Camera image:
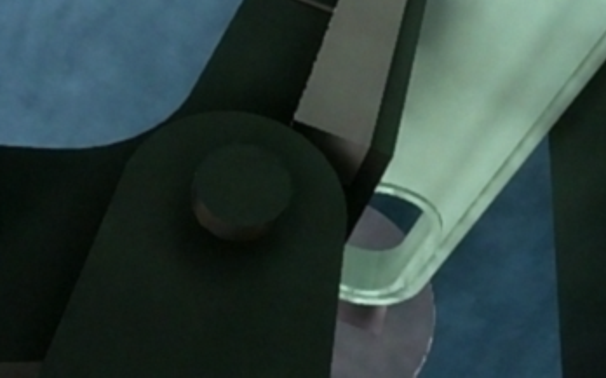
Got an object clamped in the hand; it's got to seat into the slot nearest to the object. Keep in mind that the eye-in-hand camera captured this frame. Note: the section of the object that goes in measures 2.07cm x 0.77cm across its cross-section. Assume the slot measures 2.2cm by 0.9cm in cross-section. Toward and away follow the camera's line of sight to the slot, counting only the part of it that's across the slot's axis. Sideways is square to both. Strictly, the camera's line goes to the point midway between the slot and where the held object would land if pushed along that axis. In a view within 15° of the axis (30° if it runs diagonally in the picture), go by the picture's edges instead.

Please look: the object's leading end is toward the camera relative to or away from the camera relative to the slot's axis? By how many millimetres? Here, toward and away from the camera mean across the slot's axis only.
toward, 9.5 mm
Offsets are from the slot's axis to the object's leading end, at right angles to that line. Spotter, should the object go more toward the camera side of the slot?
No
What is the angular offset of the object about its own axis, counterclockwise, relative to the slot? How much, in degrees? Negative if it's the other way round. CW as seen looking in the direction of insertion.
+1.0
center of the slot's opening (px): (328, 291)
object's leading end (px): (341, 277)
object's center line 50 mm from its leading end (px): (472, 67)
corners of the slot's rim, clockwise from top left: (278, 248), (390, 289), (380, 335), (263, 293)
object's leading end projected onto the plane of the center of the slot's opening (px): (305, 338)
